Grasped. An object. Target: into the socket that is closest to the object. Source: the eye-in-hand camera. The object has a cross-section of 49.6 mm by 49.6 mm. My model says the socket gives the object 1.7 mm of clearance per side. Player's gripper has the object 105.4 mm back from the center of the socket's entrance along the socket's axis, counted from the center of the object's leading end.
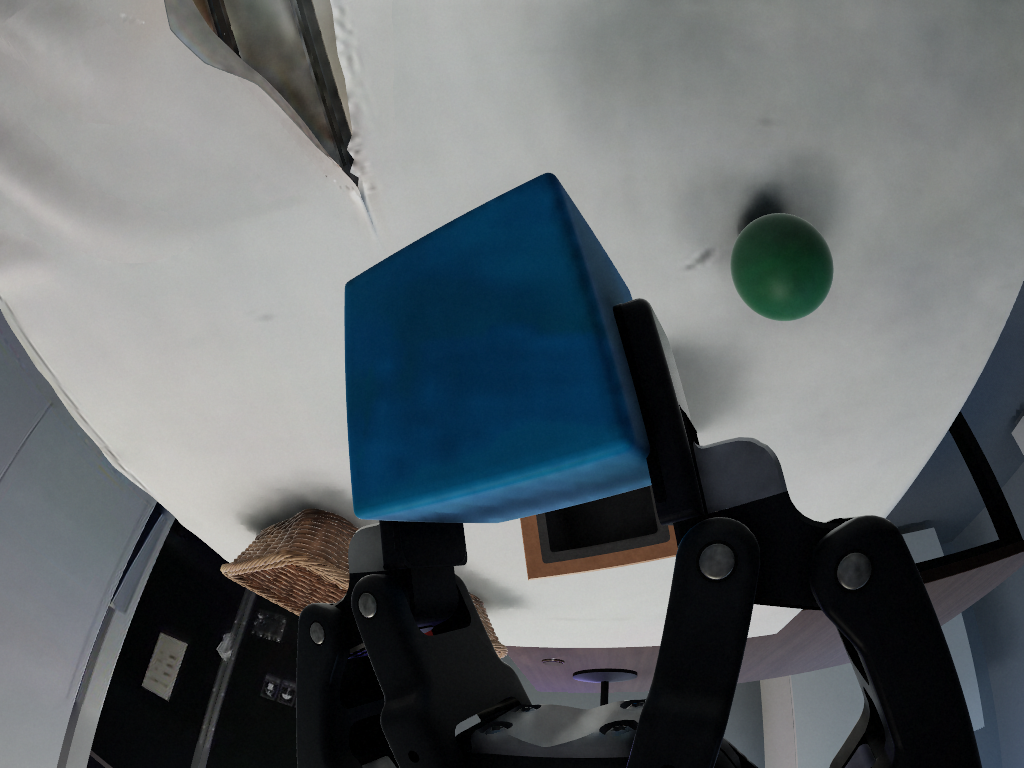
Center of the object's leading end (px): [563, 406]
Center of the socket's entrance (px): [593, 488]
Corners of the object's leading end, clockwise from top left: [468, 352], [629, 287], [685, 475], [495, 524]
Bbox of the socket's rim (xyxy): [535, 420, 658, 552]
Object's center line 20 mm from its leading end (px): [528, 386]
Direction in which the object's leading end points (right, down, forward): [0.47, 0.25, 0.84]
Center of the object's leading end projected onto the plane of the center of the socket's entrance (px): [652, 463]
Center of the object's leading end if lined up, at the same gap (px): [467, 453]
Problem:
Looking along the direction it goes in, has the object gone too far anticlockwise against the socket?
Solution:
Yes
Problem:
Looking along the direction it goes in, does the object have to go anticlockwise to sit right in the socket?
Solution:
No
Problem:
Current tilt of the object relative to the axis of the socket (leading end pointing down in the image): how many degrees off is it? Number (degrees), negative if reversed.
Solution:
-2
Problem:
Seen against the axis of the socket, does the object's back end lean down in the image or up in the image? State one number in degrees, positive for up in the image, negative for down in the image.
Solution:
-2
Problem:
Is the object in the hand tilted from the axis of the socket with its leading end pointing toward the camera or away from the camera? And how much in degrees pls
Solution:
1° away
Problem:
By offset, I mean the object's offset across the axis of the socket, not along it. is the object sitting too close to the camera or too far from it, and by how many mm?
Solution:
too close to the camera, 21.7 mm
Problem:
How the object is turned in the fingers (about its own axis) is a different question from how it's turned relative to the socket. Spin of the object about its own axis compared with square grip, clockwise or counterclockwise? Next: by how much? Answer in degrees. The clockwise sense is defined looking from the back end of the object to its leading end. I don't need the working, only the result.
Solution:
1° counterclockwise
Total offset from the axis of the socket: 30.2 mm
